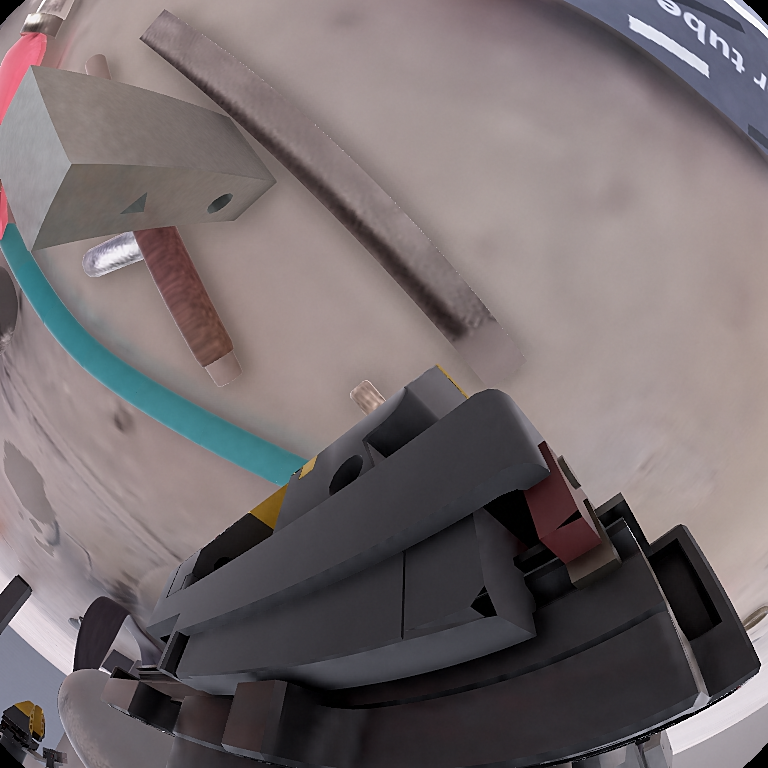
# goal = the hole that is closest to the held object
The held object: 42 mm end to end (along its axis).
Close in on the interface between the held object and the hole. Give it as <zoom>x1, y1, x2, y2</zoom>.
<zoom>110, 130, 490, 510</zoom>
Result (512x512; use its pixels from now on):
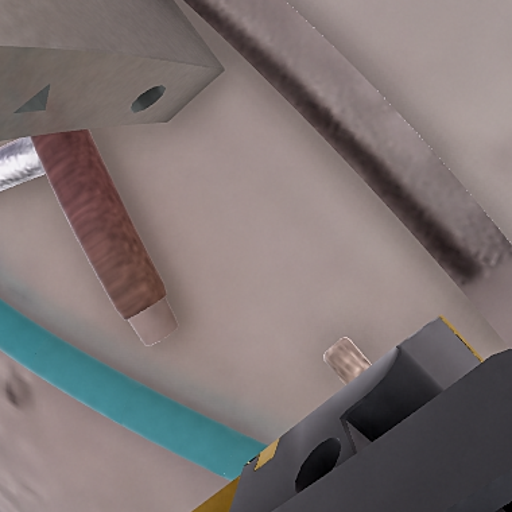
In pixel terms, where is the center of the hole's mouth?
(147, 99)
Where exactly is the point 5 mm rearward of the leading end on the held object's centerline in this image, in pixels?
(346, 361)
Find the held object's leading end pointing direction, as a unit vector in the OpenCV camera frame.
[-0.65, -0.76, -0.04]
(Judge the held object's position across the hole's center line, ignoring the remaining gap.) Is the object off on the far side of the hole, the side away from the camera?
Yes
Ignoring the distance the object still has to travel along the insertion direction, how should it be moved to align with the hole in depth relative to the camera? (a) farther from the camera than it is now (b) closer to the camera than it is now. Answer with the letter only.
b
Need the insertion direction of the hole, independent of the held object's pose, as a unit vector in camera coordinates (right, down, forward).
[-0.56, -0.78, -0.27]
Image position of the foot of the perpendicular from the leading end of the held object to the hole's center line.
(328, 351)
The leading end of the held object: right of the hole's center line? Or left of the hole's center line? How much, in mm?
1.7 mm right
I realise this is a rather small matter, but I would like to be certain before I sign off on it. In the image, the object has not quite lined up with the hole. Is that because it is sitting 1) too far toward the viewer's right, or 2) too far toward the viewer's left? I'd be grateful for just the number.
1
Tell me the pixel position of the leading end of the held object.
(333, 345)
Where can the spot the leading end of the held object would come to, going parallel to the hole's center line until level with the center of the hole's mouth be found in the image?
(155, 97)
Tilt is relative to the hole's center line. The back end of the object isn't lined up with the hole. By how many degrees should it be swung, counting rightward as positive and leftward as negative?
-4°
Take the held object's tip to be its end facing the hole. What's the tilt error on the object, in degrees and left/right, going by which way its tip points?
4° left
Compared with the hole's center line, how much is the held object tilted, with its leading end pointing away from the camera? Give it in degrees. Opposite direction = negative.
14
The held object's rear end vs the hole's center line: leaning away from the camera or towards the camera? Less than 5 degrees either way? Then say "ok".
towards
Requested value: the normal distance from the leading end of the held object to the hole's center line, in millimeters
2.6
